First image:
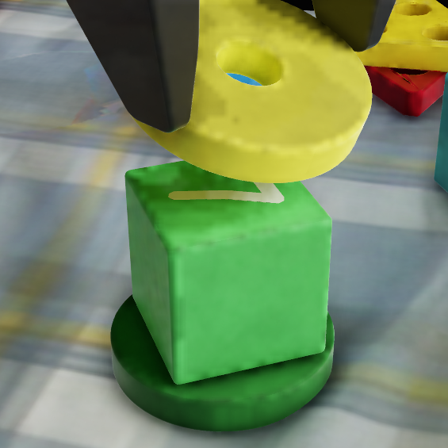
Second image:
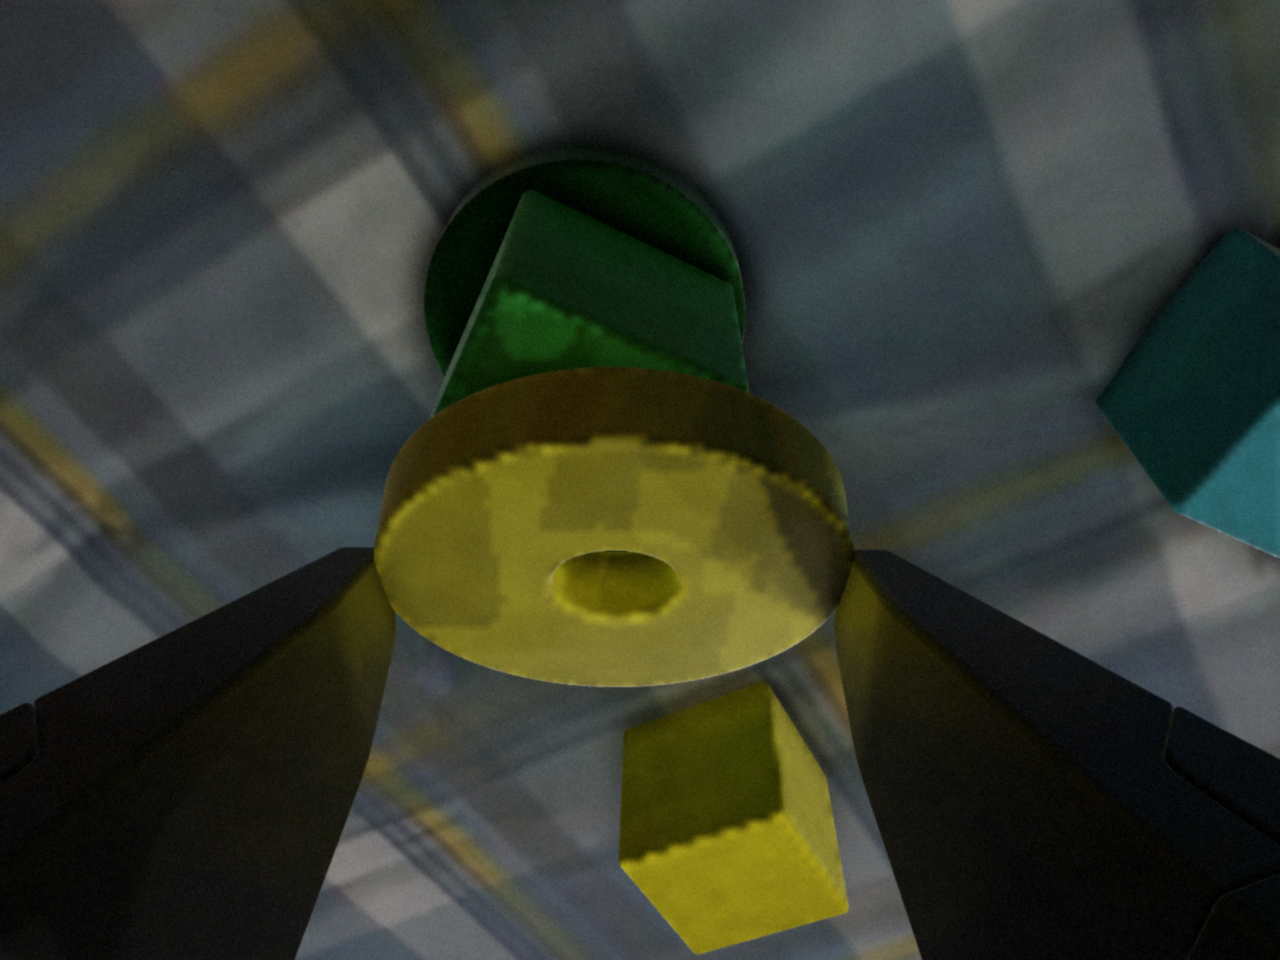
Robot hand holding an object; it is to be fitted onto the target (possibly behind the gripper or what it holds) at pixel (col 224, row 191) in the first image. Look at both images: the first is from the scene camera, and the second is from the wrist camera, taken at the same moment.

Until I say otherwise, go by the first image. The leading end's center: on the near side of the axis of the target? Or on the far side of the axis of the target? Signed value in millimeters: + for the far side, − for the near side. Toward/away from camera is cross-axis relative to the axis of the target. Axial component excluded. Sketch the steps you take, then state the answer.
The first image: leading end at (238, 96), target at (224, 191)
The second image: leading end at (615, 517), target at (570, 445)
Let g be the gap along the axis, d the offset away from the first image's camera, and s the offset to the right in the first image
s ≈ 2.7 mm
In the first image it looks 16.8 mm out along the axis: 0.87 g + 0.5 d = 16.8
In the second image it looks 6.3 mm out along the axis: 0.53 g - 0.68 d + 0.51 s = 6.3
Solving: g = 16.2 mm, d = 5.4 mm
So: 5.4
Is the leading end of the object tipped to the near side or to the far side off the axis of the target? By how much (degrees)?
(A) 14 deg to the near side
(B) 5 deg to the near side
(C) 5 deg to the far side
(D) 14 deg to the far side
D
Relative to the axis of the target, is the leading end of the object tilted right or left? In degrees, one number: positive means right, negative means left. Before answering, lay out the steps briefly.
Leading end at (238, 96)
10 mm back along its center line: (254, 51)
If it were straight, that would be at (238, 43)
The difference has a component of 15.3 px right
At about 5.87 px/mm, that's 15.3 / 5.87 = 2.6 mm
Its back end leans asin(2.6 / 10) = 15° that way, so its leading end points left
So: -15
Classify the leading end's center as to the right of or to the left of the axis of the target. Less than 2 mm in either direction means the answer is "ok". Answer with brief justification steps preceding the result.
Leading end at (238, 96), target at (224, 191)
Gap along the axis ≈ 16.3 mm
Pushed straight on, it lands at (238, 177)
Its miss has a component of 14.6 px right
Scale that way ≈ 5.47 px/mm
Offset = 14.6 / 5.47 = 2.7 mm
So: right
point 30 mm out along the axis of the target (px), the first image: (222, 34)
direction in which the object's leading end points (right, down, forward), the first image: [-0.22, 0.66, 0.72]
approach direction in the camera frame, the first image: [0.03, 0.84, 0.55]
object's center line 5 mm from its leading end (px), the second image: (615, 561)
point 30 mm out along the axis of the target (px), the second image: (545, 625)
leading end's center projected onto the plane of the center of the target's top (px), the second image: (620, 431)
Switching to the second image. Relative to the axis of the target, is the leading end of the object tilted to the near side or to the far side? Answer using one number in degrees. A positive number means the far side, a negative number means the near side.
-20
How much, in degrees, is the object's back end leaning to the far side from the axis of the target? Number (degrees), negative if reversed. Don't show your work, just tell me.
20
